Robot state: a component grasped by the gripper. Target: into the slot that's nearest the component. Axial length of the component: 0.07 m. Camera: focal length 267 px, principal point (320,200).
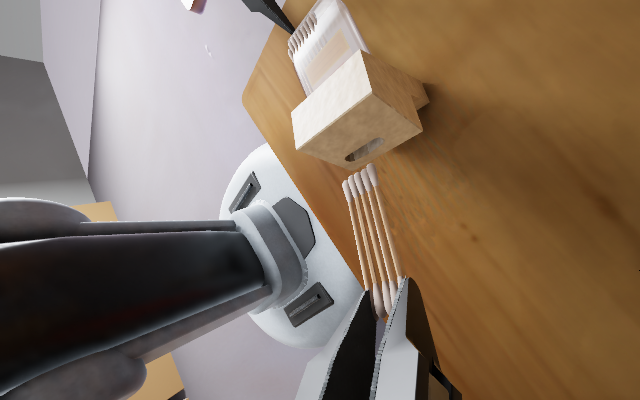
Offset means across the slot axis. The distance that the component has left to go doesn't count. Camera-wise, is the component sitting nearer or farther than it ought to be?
nearer
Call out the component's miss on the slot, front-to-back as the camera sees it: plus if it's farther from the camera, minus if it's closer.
-2.8 mm
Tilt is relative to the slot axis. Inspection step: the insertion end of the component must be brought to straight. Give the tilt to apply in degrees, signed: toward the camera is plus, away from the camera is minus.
7°
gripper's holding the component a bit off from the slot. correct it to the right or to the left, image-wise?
to the right
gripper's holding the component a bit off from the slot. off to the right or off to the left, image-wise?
to the left
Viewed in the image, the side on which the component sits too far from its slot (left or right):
Left
